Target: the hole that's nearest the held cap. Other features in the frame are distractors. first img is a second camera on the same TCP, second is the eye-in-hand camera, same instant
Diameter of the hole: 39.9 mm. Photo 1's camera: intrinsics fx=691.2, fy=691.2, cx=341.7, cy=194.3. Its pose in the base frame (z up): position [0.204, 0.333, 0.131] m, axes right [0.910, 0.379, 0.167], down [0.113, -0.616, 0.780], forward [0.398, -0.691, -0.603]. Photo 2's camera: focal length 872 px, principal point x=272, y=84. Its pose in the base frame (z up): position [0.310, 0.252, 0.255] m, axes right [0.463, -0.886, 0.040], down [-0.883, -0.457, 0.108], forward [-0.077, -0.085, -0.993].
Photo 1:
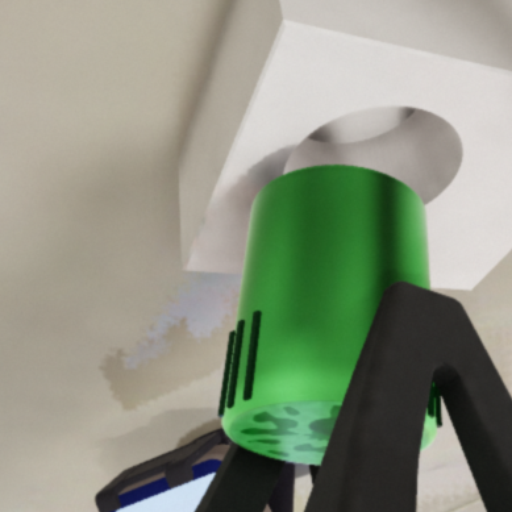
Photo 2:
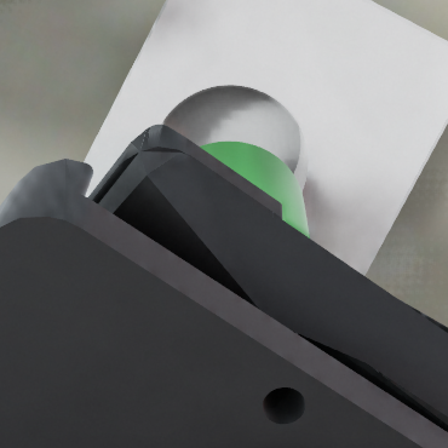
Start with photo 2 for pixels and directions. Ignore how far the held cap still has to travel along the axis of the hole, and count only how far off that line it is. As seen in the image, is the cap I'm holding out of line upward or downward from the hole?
downward
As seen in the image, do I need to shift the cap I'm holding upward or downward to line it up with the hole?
upward
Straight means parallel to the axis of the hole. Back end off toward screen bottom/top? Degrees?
Toward screen bottom, 12°
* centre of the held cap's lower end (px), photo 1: x=338, y=218
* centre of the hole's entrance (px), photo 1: x=373, y=171
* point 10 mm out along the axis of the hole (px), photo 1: x=383, y=207
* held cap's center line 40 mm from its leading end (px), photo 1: x=330, y=407
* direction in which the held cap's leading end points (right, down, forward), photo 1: [0.03, -0.80, 0.60]
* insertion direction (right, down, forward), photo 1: [-0.17, -0.78, 0.60]
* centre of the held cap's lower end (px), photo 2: x=229, y=210
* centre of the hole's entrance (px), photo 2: x=229, y=163
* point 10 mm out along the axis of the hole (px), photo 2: x=229, y=171
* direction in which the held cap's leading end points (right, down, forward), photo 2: [-0.04, -0.31, 0.95]
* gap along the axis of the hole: 10.7 mm
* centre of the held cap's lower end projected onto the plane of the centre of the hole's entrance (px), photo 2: x=229, y=200
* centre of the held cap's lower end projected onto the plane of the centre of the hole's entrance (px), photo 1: x=330, y=179
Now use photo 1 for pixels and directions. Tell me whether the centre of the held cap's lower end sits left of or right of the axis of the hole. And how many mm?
left, 9.5 mm
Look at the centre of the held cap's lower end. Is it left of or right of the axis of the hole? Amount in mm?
left, 9.5 mm
